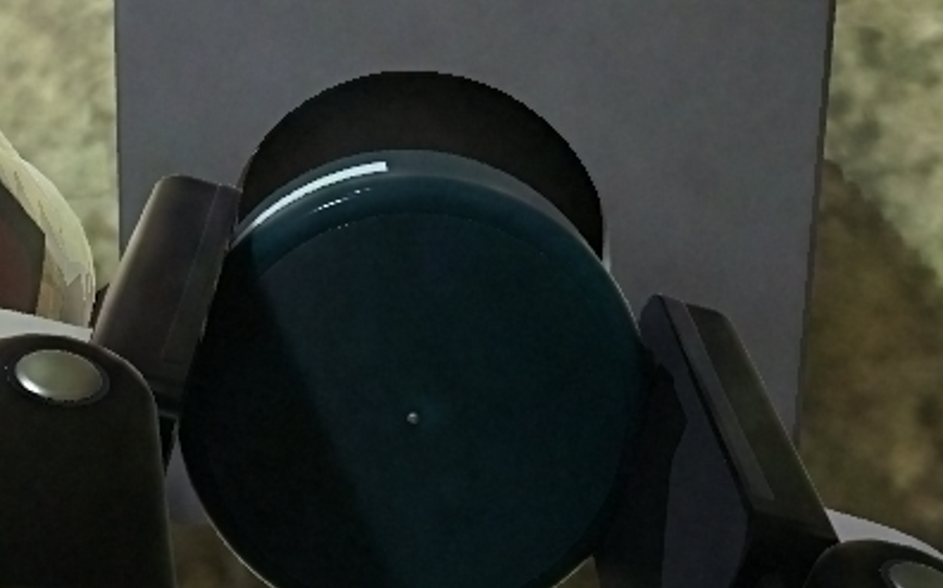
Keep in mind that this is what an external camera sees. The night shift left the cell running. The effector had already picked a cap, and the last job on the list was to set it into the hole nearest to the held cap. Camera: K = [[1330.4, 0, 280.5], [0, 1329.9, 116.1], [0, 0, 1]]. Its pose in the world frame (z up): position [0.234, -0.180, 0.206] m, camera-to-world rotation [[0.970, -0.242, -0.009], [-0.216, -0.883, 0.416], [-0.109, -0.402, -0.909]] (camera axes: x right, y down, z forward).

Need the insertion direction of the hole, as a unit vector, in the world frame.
[0.18, 0.54, -0.82]
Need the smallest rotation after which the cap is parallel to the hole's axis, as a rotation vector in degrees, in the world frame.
[1, -6, -4]
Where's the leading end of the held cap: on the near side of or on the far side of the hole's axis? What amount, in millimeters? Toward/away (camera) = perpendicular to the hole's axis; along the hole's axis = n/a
0.5 mm to the far side
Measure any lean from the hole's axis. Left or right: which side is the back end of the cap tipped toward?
Right
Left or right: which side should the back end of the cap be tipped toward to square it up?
Left
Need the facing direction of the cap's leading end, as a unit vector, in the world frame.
[0.06, 0.54, -0.84]
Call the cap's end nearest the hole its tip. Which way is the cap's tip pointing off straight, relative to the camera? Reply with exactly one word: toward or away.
away
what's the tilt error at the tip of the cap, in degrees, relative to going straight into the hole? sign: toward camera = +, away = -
-3°
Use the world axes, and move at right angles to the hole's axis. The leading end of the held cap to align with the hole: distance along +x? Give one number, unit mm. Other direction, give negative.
-0.4
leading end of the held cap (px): (403, 359)
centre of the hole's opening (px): (413, 260)
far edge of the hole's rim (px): (384, 437)
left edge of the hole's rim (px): (224, 228)
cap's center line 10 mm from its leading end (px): (410, 398)
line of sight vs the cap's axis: 20°
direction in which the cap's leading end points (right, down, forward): [0.04, -0.16, 0.99]
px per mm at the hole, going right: 8.7
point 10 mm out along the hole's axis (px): (408, 288)
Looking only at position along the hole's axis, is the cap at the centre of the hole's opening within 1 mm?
no
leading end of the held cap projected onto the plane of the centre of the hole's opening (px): (418, 266)
